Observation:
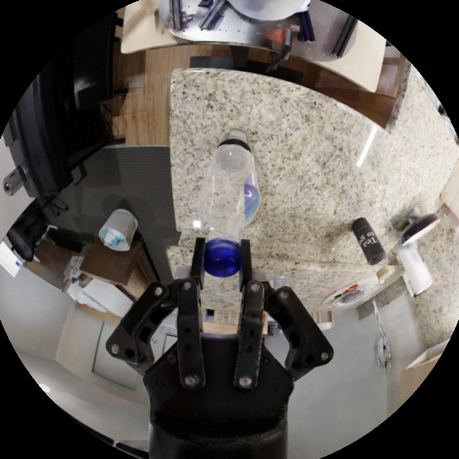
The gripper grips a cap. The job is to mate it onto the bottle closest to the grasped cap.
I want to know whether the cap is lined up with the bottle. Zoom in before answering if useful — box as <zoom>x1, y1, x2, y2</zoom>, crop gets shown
<zoom>170, 210, 270, 310</zoom>
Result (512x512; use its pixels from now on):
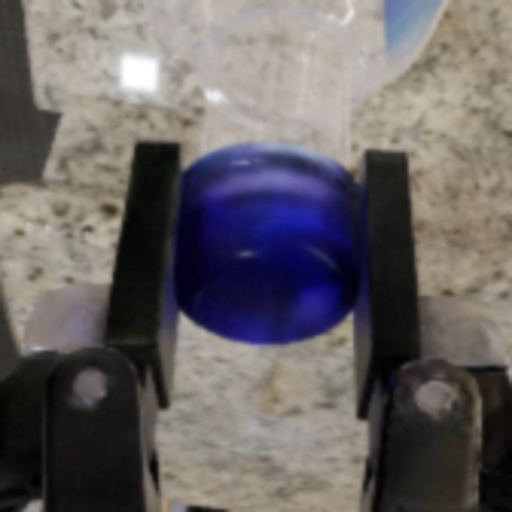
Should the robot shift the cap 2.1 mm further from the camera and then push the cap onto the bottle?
No. That move goes the wrong way. Tilt the cap's rear end 3 degrees to the left, pivoting on its leading end. Shift the cap 2.1 mm nearer to the camera. Then guide it straight on.
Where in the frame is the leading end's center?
x=268, y=201
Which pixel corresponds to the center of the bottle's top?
x=274, y=160
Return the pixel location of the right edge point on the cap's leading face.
x=360, y=207
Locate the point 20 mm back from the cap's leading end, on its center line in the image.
x=264, y=306
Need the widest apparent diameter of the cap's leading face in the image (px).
186 px
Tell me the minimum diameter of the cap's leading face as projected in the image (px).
114 px
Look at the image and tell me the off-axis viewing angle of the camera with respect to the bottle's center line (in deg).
50 degrees
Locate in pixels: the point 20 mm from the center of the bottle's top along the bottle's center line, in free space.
x=264, y=259
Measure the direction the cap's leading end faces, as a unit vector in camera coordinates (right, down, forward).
[0.00, -0.71, 0.70]
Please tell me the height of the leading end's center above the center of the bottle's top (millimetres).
7.2 mm
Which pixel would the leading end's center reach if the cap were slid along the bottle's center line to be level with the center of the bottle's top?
x=271, y=168
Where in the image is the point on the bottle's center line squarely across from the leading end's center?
x=271, y=194
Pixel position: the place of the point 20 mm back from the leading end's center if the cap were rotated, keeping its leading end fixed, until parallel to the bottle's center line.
x=257, y=306
